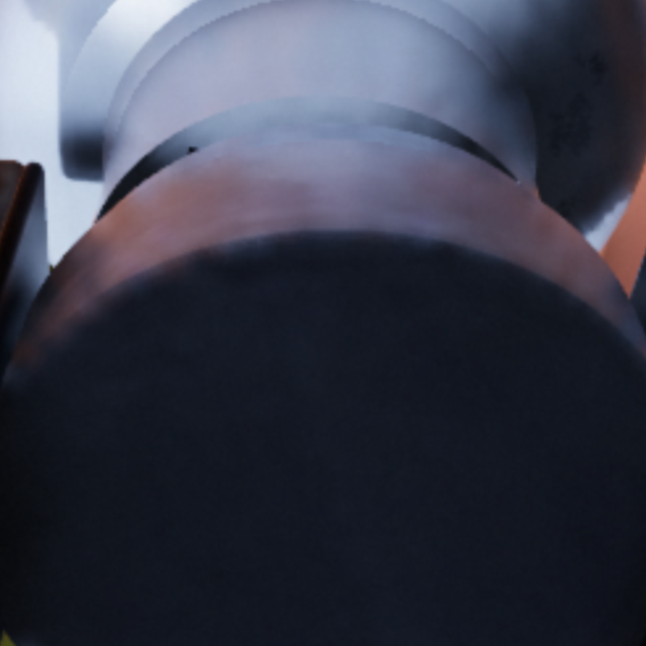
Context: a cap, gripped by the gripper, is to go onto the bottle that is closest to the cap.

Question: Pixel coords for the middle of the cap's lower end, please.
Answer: [326, 381]
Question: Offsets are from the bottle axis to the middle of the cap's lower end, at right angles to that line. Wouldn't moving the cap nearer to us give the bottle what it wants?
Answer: Yes
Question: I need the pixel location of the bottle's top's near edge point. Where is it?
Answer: [317, 93]
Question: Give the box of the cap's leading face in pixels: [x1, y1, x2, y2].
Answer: [50, 122, 605, 583]
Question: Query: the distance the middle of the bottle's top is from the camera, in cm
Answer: 8.1 cm
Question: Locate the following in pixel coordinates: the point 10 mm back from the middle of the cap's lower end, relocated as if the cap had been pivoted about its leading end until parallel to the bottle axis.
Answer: [327, 495]
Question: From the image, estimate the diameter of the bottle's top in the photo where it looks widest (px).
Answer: 477
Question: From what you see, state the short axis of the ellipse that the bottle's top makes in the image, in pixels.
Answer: 372
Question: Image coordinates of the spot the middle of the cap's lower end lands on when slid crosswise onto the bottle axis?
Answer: [317, 355]
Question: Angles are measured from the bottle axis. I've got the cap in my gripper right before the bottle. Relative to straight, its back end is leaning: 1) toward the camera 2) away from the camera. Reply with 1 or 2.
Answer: 1
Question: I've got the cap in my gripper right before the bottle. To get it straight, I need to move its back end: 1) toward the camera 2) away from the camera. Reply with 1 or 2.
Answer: 2
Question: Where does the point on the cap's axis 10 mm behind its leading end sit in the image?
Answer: [329, 478]
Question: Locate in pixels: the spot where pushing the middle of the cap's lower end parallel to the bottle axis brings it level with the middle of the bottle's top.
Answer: [326, 329]
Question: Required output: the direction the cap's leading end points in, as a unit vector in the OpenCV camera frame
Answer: [0.01, -0.52, 0.85]
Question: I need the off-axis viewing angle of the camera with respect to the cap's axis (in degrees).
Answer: 35
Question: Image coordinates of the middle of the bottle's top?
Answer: [317, 304]
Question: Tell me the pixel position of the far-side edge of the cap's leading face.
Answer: [326, 583]
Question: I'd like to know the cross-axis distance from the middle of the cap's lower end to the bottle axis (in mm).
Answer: 2
